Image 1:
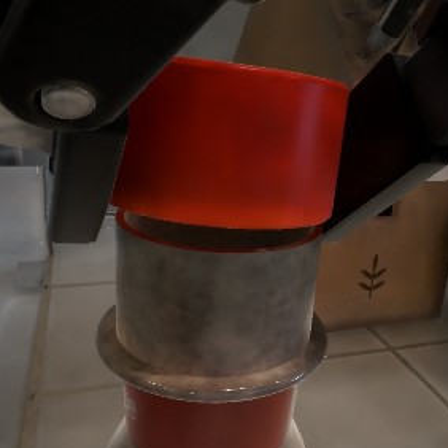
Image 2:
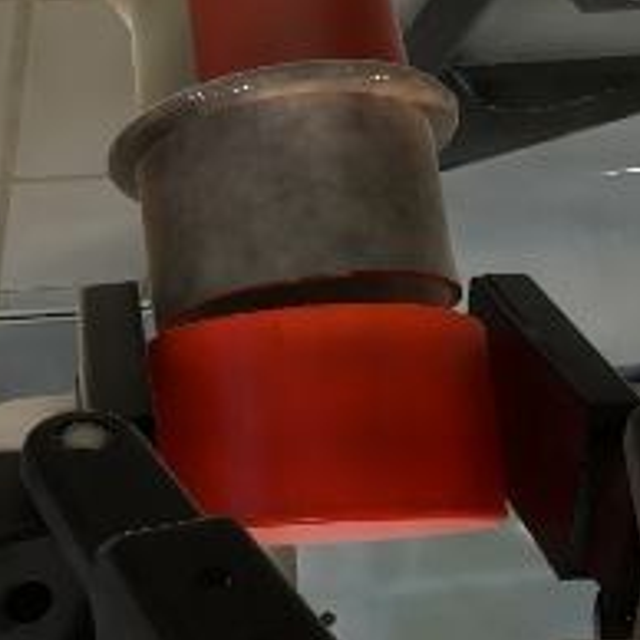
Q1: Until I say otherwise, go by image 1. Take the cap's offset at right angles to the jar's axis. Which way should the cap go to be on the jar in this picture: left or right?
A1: right
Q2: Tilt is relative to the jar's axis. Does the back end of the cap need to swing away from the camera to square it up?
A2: No
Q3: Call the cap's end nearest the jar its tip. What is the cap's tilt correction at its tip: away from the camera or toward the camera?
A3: The tip needs 4° away from the camera.
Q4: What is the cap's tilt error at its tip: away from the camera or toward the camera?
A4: The tip is off by 4° toward the camera.
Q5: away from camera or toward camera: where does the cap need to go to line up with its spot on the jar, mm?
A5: toward camera, 2.2 mm
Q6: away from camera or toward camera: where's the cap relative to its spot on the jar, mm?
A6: away from camera, 2.2 mm
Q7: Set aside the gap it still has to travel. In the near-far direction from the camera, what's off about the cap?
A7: It's too far from the camera.
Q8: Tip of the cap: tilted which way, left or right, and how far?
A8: 2° to the left
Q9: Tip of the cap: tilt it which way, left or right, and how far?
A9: 2° to the right
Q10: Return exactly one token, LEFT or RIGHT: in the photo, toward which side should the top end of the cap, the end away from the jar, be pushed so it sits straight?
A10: LEFT
